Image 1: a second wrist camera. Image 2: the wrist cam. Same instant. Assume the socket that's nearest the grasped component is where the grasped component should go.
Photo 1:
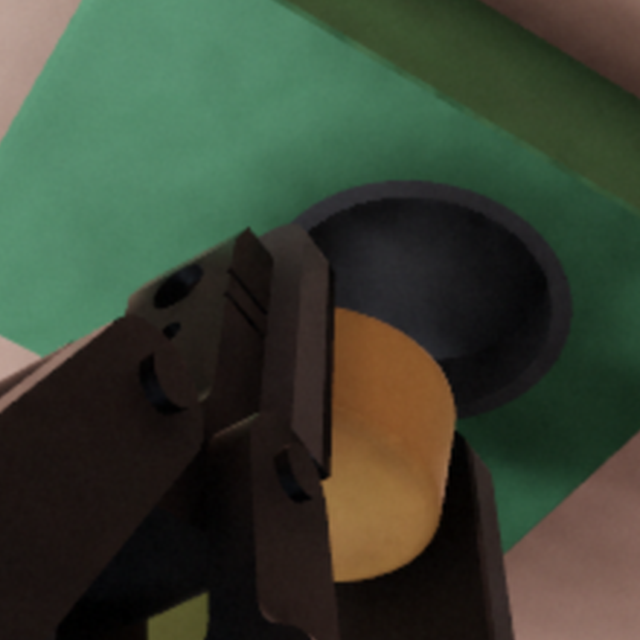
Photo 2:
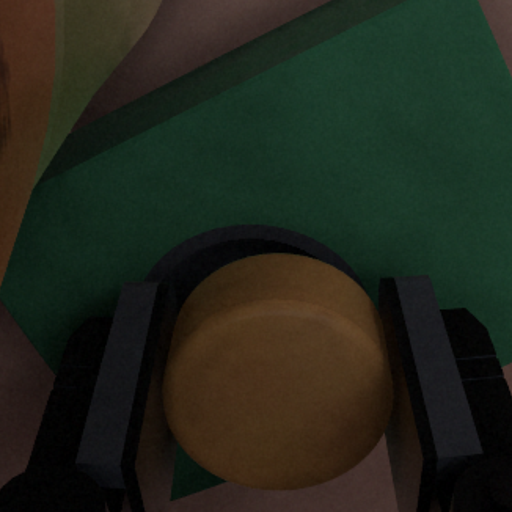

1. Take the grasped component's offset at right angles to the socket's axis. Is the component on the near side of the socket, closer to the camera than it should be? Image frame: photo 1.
No
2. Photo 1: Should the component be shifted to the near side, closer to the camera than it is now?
Yes
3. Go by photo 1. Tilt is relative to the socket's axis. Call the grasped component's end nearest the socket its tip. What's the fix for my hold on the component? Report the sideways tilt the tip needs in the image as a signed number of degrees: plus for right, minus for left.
-3°
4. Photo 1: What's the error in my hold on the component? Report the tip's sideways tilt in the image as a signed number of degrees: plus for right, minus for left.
3°
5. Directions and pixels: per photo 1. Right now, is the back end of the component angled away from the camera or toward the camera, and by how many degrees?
Away from the camera, 3 degrees
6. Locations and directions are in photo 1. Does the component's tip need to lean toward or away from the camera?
It needs to lean away from the camera.
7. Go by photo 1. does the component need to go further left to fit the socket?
no
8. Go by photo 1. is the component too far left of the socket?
yes
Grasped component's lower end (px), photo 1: [329, 393]
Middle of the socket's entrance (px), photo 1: [413, 308]
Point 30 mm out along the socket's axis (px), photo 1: [395, 482]
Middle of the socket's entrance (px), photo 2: [252, 332]
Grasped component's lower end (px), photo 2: [279, 345]
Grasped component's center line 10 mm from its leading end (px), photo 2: [278, 380]
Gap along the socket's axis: 16.3 mm
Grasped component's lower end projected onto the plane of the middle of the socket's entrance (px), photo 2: [277, 291]
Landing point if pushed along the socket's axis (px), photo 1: [344, 306]
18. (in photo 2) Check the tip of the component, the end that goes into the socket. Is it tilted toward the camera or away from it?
Away from it
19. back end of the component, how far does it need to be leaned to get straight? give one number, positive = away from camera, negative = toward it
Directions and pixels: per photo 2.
+5°
